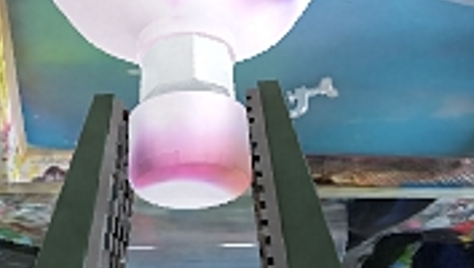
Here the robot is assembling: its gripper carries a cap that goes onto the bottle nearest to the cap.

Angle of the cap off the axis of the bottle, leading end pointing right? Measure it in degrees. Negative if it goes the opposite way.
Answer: -0.8

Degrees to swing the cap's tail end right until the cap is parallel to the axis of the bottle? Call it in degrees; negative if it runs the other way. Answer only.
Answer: -0.8

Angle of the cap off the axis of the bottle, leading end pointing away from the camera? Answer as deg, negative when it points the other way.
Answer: 0.0
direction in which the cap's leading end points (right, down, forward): [-0.08, -0.74, 0.66]
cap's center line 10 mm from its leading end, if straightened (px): [190, 161]
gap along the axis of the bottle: 5.4 mm
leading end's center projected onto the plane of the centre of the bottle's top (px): [188, 100]
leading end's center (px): [189, 120]
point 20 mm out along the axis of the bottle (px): [189, 184]
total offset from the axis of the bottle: 1.7 mm
